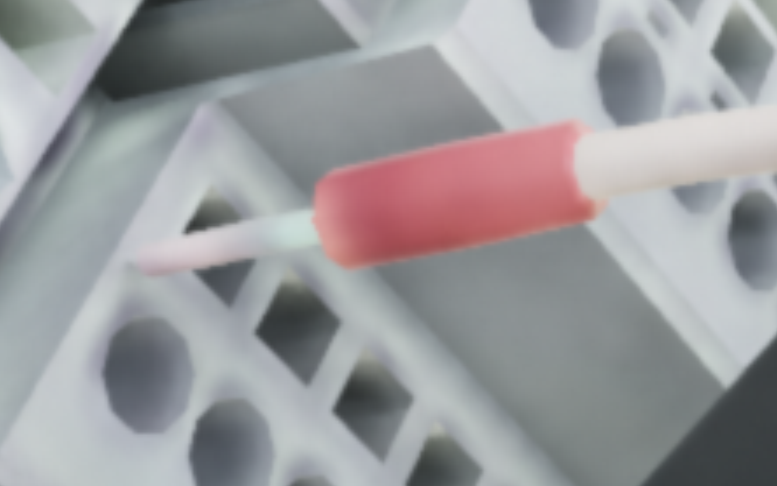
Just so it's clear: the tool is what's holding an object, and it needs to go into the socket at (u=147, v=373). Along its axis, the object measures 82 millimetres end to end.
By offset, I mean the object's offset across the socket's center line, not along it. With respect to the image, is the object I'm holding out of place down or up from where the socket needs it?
up
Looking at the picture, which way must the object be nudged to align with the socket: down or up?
Down
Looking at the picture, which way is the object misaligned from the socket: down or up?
Up
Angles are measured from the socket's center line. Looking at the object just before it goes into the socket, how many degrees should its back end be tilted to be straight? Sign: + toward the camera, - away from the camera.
+11°
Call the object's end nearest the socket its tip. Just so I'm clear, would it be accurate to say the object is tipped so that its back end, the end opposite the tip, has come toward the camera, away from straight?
No
